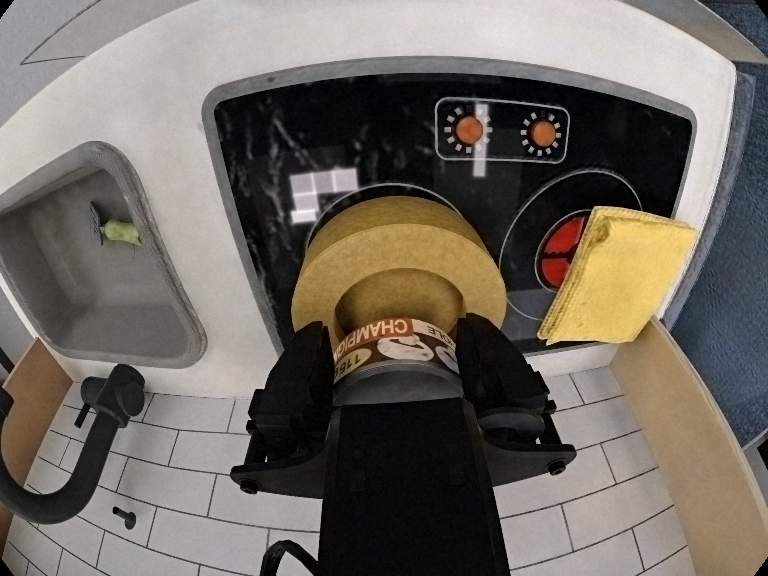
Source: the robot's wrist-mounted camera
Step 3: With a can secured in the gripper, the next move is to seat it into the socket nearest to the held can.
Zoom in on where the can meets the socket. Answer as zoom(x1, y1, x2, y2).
zoom(270, 200, 520, 450)
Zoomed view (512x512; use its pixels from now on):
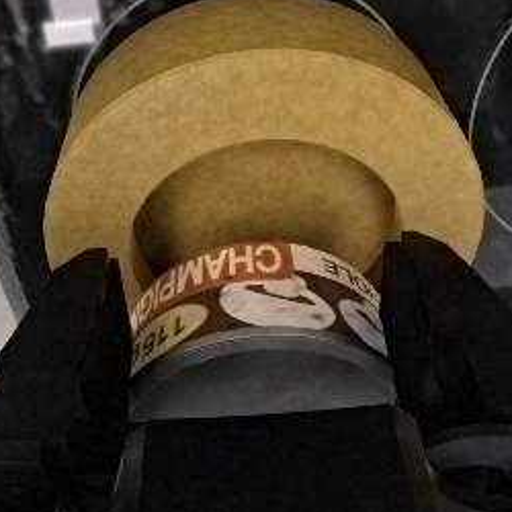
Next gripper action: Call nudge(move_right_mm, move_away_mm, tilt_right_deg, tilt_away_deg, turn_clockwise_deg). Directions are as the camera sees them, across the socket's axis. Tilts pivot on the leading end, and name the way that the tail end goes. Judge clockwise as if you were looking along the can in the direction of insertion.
nudge(4.5, -19.5, 0, 7, 0)
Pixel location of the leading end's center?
(258, 347)
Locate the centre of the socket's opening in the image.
(268, 255)
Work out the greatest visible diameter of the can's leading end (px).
261 px
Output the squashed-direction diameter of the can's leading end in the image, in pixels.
186 px
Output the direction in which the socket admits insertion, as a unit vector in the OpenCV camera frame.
[-0.04, -0.60, 0.80]
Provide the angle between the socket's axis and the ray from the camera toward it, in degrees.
43.7°
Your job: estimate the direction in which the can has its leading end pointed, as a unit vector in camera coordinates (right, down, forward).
[-0.02, -0.50, 0.87]
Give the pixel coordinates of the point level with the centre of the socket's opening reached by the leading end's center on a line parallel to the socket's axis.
(255, 312)
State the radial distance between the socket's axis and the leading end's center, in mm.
20.0 mm
